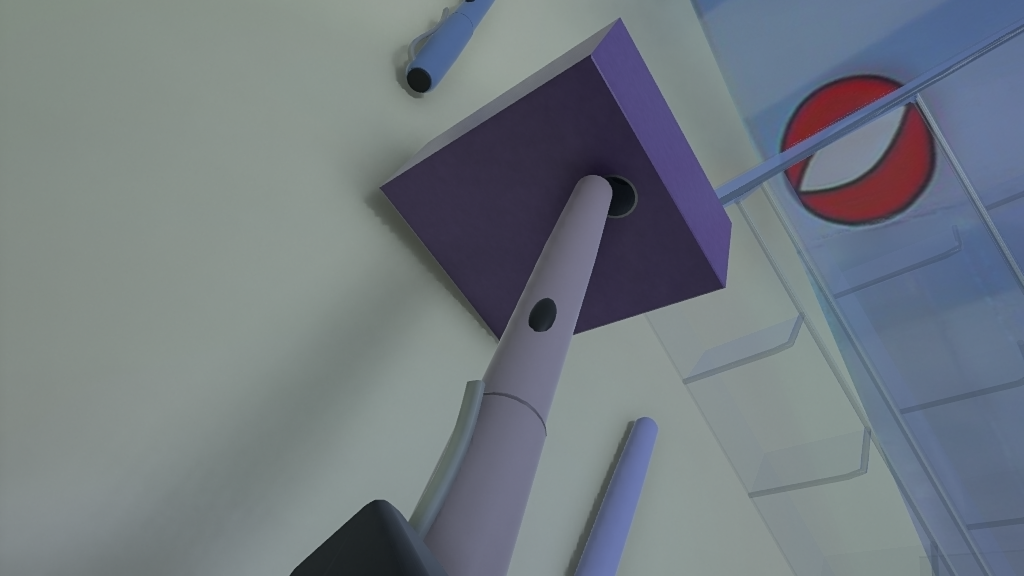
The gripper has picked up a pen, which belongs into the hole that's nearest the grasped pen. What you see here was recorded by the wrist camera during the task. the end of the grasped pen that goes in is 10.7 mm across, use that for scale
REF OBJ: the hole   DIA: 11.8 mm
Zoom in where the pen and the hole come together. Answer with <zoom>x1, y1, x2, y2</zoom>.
<zoom>500, 110, 670, 280</zoom>
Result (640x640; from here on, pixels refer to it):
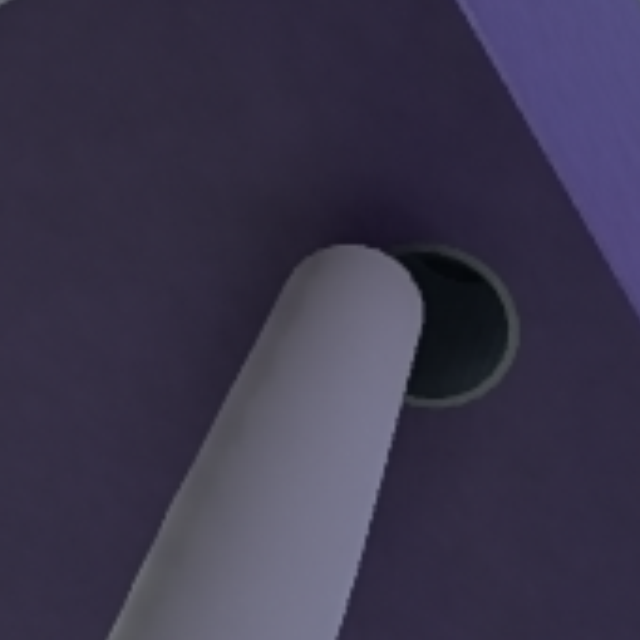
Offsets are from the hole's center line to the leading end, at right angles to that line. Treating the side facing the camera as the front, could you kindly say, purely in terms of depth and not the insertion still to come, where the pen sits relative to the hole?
In front of it
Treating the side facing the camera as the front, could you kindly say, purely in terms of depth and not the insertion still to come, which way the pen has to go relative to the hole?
Toward the back
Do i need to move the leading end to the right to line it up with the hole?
yes
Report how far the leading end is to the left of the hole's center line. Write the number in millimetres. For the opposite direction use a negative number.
5.4
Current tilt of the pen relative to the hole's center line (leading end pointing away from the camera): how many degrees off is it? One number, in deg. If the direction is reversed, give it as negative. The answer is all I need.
4
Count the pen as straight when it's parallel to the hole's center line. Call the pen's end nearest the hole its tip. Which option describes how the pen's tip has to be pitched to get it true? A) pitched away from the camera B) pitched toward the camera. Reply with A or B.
B
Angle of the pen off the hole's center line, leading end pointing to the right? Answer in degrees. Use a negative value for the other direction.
-2
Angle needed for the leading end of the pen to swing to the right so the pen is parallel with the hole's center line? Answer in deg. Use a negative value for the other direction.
2
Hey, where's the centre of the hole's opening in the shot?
(426, 327)
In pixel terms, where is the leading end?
(356, 298)
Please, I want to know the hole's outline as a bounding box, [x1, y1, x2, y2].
[345, 251, 508, 399]
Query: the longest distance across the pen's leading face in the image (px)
133
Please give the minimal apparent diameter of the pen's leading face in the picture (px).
120
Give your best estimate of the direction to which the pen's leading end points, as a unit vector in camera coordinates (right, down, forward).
[0.27, -0.56, 0.79]
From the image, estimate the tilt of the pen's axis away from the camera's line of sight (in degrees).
26
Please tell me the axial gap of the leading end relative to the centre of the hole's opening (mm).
2.9
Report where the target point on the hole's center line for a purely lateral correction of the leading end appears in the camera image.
(418, 346)
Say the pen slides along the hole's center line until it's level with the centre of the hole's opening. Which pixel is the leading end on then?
(365, 279)
